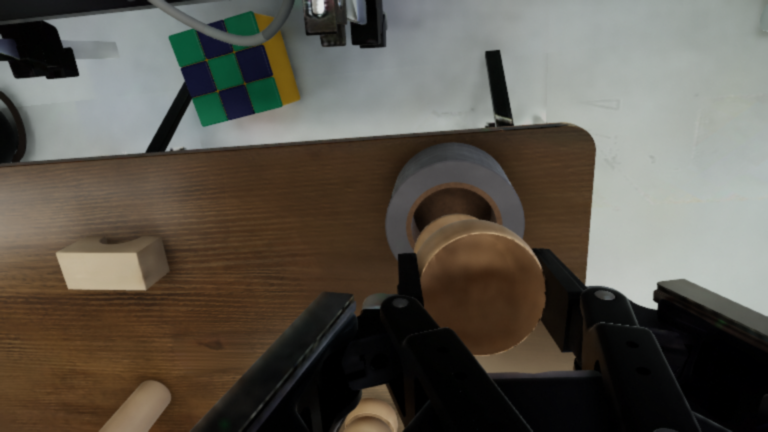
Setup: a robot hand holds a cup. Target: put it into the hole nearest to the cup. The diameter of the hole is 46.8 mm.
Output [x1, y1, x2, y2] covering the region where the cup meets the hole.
[250, 120, 540, 410]
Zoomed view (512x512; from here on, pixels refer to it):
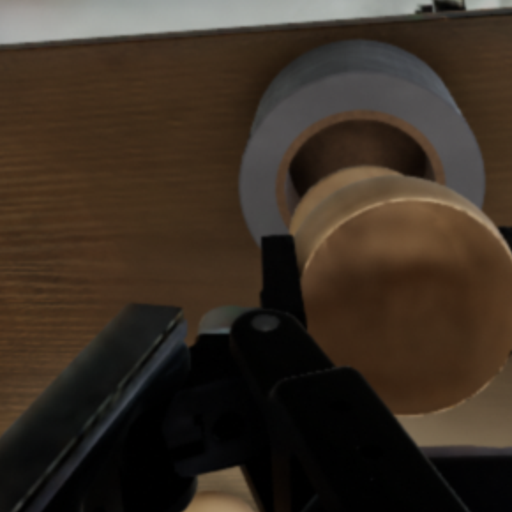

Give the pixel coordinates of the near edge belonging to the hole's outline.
(352,119)

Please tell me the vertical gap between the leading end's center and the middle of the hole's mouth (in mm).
34.3 mm

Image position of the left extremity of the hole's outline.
(285,198)

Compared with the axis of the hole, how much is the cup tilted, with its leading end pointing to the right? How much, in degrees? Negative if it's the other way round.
-7

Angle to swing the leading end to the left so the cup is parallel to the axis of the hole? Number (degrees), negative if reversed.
-7

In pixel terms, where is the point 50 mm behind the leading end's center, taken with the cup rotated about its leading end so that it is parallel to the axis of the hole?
(374,343)

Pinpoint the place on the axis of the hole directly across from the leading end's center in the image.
(364,238)

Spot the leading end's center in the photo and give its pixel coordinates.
(363,239)

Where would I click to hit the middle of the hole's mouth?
(359,190)

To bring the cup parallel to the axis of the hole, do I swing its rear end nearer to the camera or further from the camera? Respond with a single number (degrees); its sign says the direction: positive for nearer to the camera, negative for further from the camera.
-11

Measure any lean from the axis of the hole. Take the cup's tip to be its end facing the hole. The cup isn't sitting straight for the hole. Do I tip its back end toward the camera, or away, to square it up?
Away

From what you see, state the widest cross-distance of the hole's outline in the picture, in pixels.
151 px

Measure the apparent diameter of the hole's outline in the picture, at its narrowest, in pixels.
138 px

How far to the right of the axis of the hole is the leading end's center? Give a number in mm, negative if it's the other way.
-0.3

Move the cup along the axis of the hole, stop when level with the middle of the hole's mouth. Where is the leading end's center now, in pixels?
(358,191)

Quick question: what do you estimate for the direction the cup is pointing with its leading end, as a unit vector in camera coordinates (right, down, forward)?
[0.01, -0.15, 0.99]
